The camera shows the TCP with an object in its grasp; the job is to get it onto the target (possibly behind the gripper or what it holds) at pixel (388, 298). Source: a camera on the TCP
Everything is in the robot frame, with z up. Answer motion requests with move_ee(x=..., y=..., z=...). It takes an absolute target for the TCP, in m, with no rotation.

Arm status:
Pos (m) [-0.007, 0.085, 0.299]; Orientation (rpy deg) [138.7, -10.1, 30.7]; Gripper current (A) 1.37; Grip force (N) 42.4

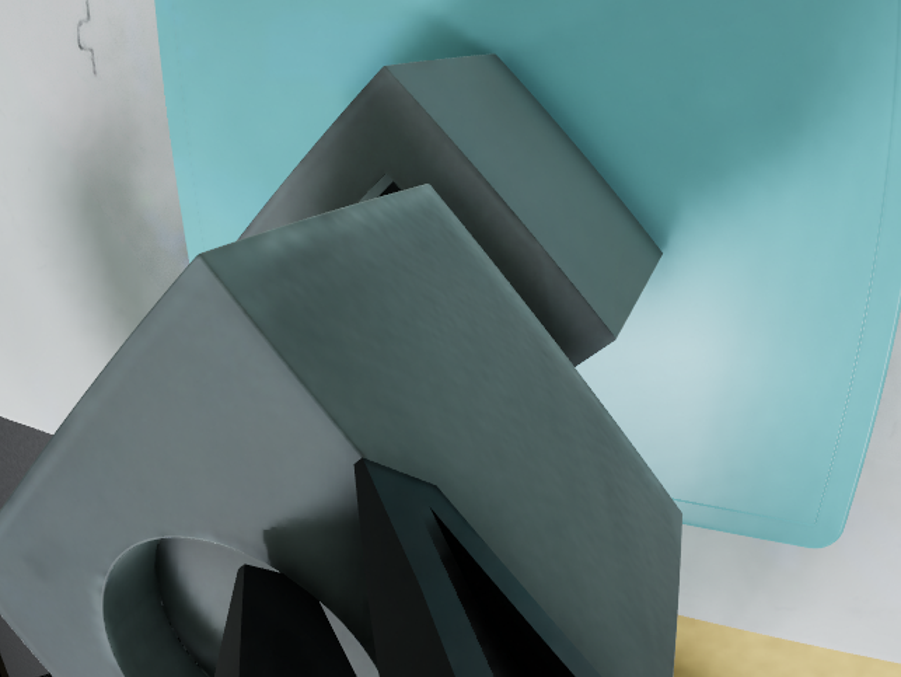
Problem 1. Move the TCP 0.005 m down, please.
move_ee(x=-0.007, y=0.085, z=0.294)
